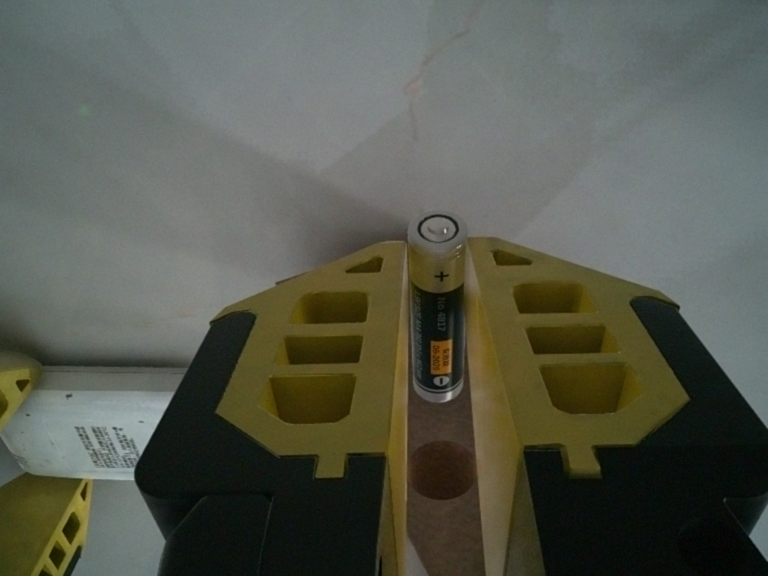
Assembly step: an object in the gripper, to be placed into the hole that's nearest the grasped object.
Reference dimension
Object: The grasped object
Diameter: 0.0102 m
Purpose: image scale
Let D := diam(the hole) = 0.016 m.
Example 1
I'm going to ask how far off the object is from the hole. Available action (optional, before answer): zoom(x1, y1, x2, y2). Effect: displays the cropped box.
zoom(320, 220, 640, 540)
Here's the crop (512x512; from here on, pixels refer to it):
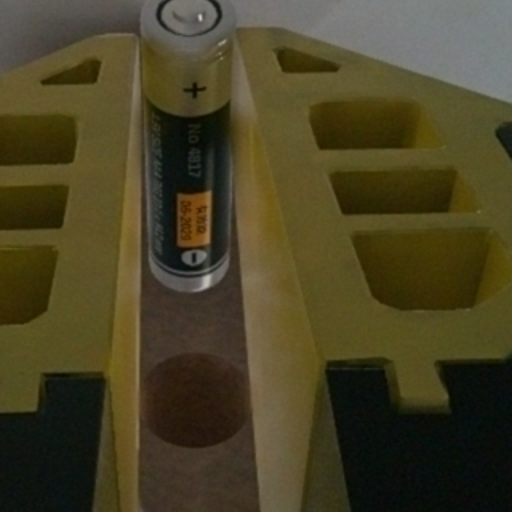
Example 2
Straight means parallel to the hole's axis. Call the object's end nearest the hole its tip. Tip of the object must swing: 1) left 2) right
2
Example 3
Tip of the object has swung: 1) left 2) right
1
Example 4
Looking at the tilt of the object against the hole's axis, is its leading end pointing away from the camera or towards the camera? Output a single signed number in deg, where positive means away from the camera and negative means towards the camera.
+5
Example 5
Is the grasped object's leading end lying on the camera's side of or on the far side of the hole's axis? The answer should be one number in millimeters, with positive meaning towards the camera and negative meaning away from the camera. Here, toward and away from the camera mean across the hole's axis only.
-3
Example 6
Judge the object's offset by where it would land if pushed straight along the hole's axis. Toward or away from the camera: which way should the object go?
Toward the camera
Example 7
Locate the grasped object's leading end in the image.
(189, 262)
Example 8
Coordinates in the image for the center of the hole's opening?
(194, 399)
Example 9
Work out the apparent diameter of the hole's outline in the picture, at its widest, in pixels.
114
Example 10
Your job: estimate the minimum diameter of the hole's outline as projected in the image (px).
95
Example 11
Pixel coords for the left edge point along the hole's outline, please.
(137, 401)
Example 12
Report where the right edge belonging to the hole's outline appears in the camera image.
(252, 397)
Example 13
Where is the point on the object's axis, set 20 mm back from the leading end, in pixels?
(189, 160)
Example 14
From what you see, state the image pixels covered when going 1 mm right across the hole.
7.2
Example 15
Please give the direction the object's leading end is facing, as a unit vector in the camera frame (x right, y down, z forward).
[0.05, 0.68, 0.73]
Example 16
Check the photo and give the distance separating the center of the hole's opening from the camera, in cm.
18.8 cm
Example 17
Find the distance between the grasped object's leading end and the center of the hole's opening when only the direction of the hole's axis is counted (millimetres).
25
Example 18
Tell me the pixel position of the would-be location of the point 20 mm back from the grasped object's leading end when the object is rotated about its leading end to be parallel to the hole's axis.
(183, 150)
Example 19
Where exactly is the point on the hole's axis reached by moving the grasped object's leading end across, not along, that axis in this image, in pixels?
(188, 281)
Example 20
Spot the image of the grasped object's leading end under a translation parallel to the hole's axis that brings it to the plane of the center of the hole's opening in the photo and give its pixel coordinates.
(194, 380)
